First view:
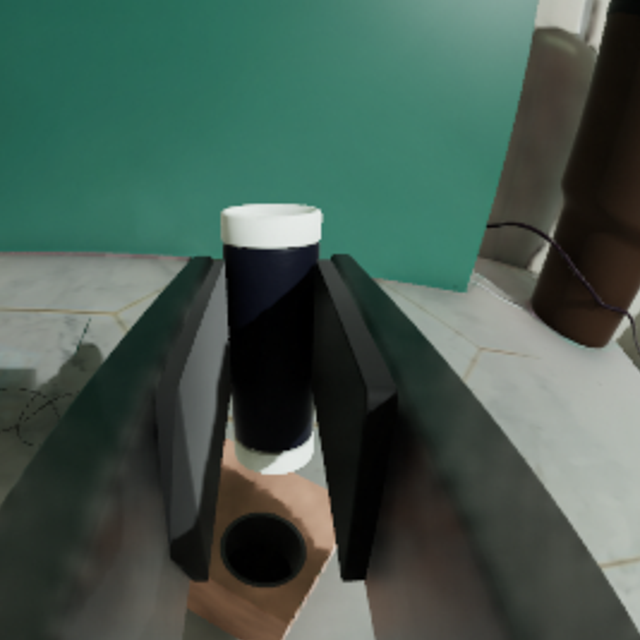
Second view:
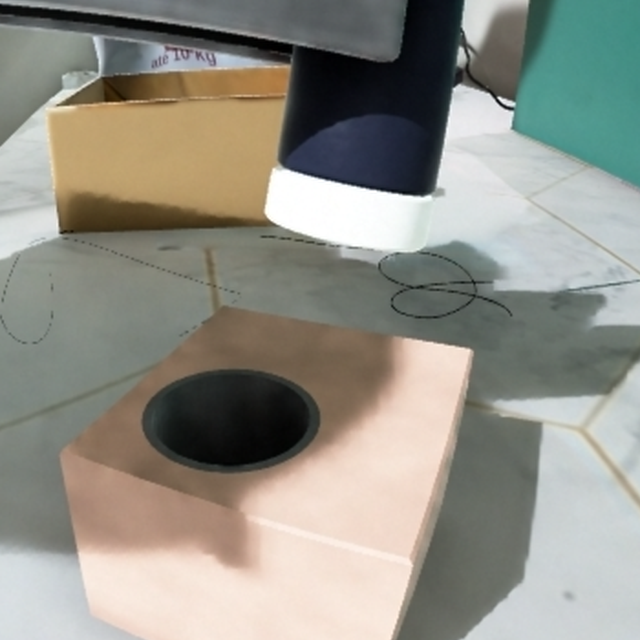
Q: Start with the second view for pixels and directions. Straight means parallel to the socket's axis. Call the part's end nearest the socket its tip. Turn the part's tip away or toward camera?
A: away

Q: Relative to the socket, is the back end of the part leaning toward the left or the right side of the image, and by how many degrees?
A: Toward the right side, 10 degrees

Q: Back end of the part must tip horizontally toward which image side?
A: Left

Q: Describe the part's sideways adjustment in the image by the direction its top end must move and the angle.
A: Left, 10°

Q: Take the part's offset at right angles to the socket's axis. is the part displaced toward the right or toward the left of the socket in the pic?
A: toward the right
